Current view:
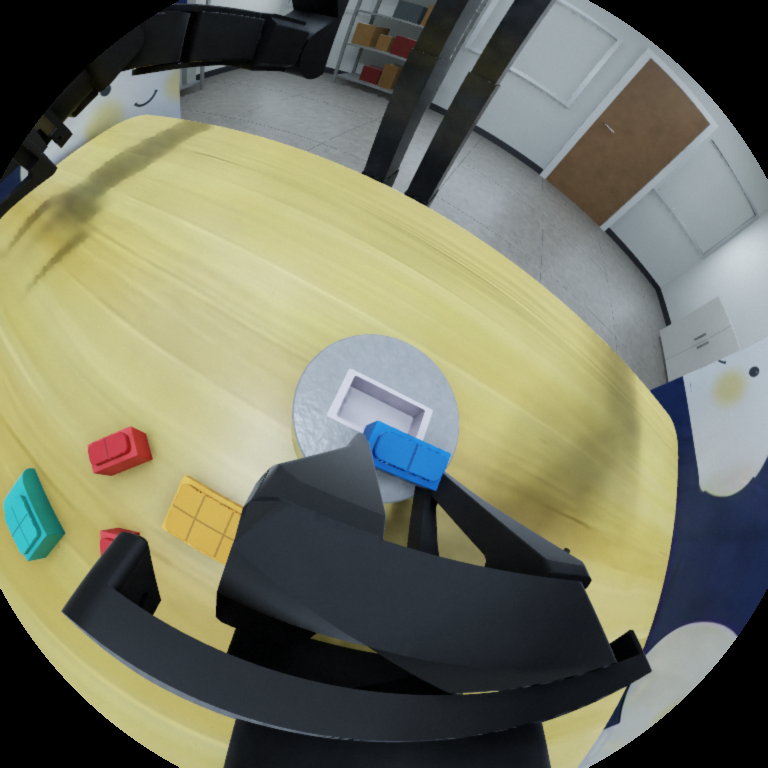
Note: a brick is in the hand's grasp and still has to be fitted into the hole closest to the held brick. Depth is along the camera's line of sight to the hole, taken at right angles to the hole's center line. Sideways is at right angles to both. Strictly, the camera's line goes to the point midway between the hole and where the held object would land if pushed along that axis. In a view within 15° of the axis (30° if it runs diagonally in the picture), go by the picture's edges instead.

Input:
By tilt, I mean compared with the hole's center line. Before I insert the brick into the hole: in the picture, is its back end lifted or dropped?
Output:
Dropped
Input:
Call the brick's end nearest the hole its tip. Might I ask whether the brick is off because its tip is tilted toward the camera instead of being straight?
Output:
No
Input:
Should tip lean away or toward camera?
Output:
toward
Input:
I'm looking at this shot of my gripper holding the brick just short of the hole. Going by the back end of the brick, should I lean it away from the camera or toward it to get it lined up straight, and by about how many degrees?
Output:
Away from the camera, 6°
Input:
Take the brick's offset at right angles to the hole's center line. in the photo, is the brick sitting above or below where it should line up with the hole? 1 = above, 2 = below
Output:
2
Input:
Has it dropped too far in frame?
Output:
Yes
